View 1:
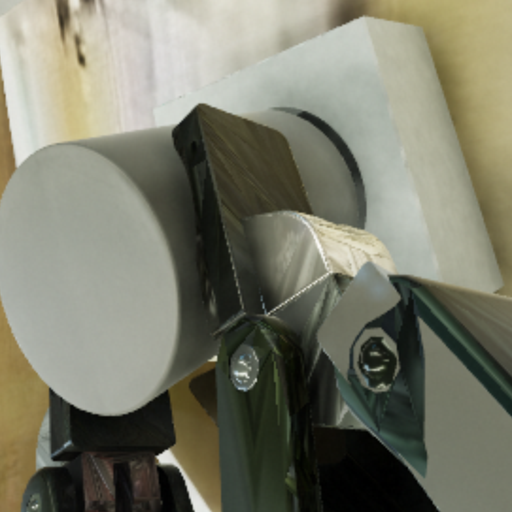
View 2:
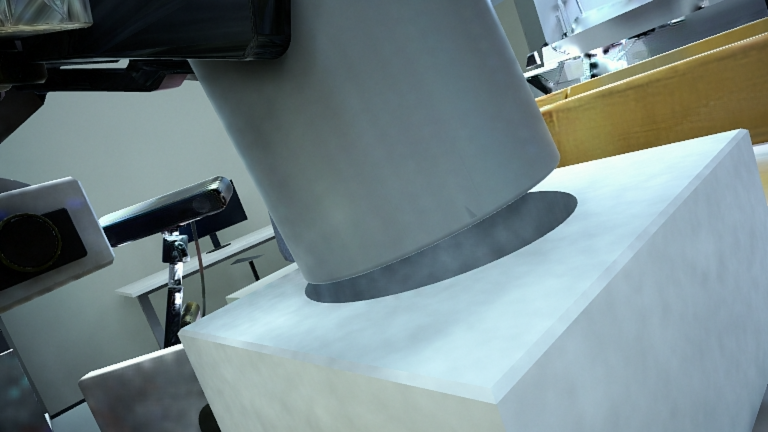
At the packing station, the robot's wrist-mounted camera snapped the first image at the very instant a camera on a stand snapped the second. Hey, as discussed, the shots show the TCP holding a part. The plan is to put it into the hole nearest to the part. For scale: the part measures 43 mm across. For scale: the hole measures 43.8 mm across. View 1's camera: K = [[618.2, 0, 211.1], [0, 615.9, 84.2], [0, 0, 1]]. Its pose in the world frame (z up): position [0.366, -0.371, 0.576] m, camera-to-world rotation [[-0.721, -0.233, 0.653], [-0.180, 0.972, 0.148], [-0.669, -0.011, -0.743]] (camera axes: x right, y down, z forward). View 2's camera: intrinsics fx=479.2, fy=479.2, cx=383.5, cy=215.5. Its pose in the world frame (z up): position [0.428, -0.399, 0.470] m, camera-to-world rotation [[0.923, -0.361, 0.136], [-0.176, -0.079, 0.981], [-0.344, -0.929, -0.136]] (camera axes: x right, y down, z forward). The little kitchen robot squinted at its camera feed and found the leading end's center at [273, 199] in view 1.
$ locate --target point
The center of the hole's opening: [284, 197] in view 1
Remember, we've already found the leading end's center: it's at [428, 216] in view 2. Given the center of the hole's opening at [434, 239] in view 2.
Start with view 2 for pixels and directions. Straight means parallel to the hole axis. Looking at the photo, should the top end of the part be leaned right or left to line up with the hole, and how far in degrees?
Right, 7°
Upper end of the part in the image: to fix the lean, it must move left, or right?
right
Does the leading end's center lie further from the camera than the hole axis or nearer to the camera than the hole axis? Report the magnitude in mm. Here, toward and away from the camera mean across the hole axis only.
Further, 0.3 mm
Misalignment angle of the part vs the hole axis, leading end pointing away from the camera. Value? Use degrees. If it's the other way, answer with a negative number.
-1
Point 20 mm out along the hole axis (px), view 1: [230, 208]
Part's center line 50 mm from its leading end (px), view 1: [124, 257]
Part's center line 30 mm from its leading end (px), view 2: [341, 41]
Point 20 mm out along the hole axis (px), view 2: [391, 119]
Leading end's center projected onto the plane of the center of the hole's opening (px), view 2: [436, 238]
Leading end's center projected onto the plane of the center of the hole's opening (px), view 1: [282, 197]
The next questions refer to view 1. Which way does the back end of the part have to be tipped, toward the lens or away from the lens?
Away from the lens
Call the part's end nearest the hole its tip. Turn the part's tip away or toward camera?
toward
